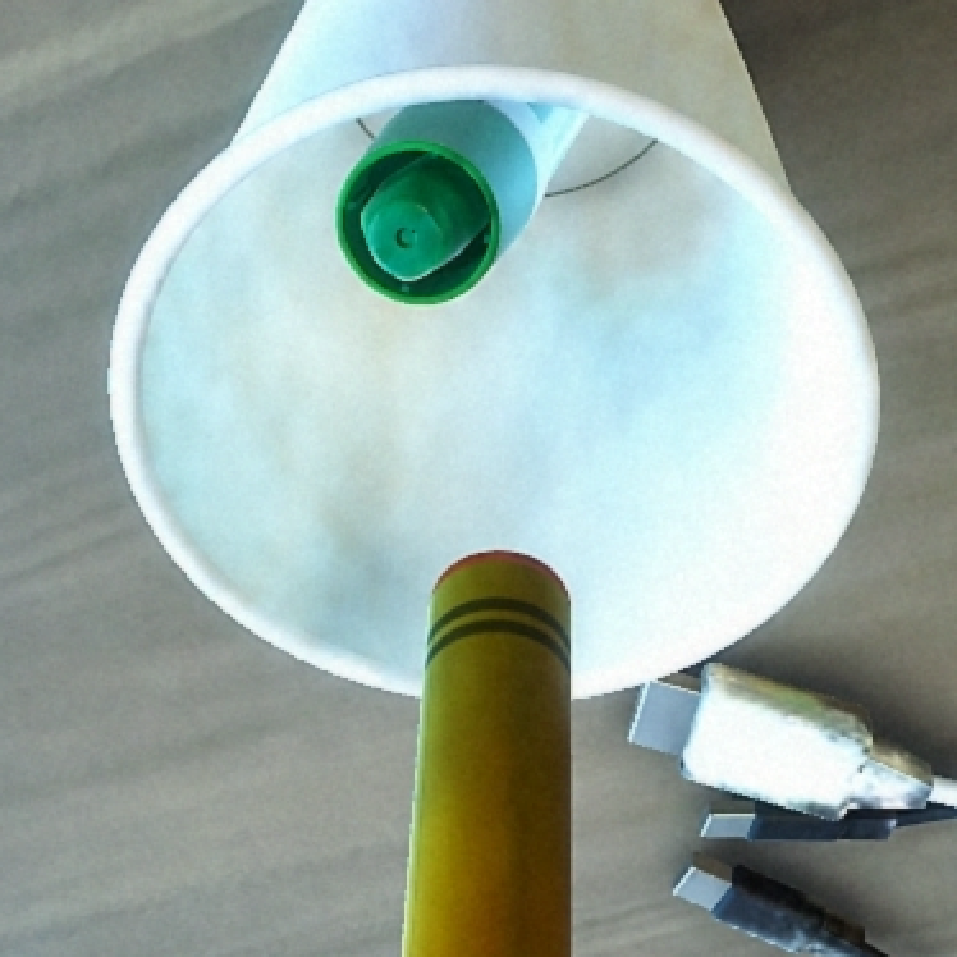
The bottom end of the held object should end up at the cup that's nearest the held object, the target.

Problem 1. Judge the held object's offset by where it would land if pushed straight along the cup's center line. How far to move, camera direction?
11.6 mm toward the camera.
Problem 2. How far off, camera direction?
11.6 mm too far from the camera.
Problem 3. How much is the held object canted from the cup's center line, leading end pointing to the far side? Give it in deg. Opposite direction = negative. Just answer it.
1
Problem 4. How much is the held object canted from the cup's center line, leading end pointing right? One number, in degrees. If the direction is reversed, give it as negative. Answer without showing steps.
0
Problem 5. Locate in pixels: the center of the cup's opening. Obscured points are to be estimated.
(490, 423)
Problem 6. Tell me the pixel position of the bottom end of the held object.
(500, 602)
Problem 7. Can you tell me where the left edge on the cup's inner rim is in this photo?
(132, 408)
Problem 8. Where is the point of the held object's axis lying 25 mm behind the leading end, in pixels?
(494, 755)
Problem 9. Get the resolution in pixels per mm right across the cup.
8.7
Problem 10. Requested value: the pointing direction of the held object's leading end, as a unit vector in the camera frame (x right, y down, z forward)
[0.02, -0.61, 0.79]
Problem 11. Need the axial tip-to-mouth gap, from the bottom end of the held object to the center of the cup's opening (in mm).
18.0 mm
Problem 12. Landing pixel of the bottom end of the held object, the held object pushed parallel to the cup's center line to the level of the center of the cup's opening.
(504, 503)
